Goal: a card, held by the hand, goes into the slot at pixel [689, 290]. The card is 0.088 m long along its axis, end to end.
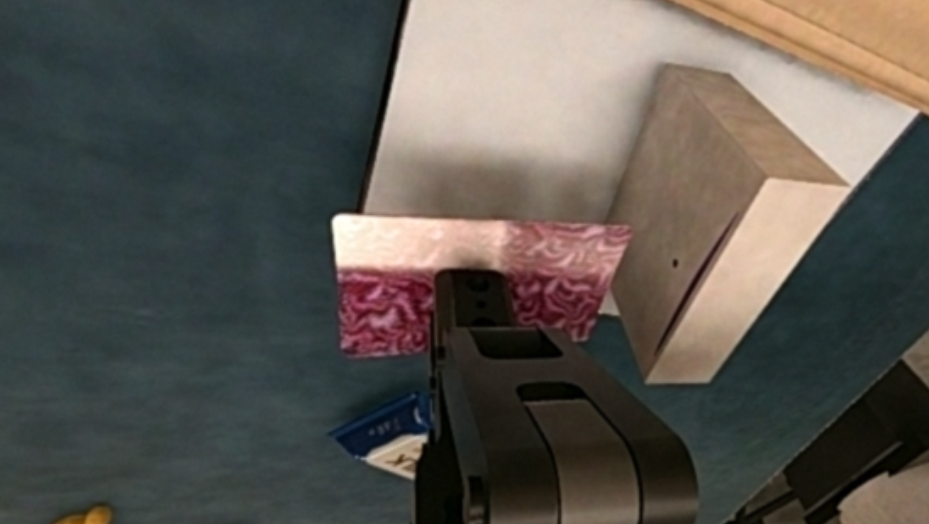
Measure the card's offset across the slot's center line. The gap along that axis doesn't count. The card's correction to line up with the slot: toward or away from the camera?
Toward
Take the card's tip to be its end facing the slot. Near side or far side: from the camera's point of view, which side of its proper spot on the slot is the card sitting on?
Far side
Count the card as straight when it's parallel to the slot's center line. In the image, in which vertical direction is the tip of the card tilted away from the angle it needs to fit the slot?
Up
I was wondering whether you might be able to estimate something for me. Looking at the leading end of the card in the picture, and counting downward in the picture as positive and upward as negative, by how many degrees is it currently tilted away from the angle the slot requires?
-2.2°
